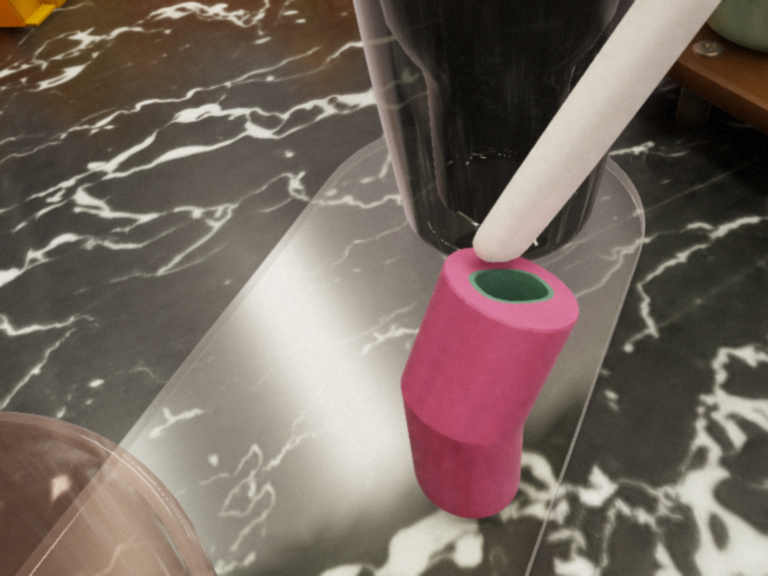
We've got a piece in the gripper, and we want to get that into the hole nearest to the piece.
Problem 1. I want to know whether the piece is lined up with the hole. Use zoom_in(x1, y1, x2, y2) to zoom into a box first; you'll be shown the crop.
zoom_in(350, 0, 750, 400)
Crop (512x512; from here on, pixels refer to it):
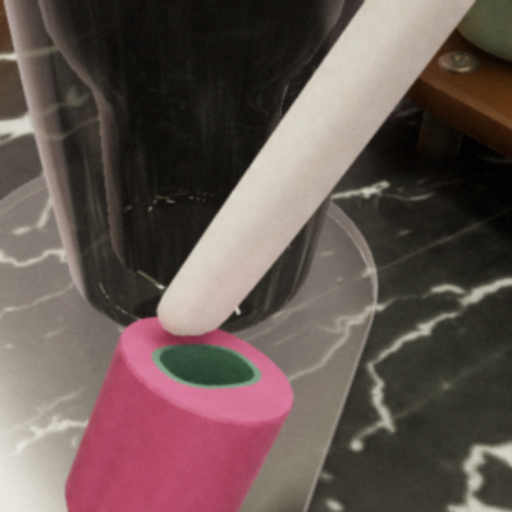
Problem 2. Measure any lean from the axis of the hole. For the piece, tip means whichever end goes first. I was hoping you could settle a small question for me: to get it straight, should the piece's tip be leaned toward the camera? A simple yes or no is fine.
Yes
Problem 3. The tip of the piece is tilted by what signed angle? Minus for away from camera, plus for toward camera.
-5°
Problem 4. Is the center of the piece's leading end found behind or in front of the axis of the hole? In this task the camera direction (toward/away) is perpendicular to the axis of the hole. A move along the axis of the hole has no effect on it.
Behind
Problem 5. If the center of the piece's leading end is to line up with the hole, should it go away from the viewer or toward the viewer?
Toward
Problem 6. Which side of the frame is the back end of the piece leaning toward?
Right
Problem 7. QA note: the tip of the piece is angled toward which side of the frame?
Left
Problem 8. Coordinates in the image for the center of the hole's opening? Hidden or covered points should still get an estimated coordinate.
(207, 365)
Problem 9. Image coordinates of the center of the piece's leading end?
(177, 332)
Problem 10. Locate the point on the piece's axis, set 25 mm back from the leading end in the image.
(265, 211)
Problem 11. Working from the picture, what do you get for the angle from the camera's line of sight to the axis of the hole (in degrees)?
63
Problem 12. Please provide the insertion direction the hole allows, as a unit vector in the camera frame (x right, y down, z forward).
[-0.27, 0.81, 0.51]
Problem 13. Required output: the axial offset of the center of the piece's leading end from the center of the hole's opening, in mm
1.5
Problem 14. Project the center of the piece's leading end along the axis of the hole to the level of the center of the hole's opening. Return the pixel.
(174, 339)
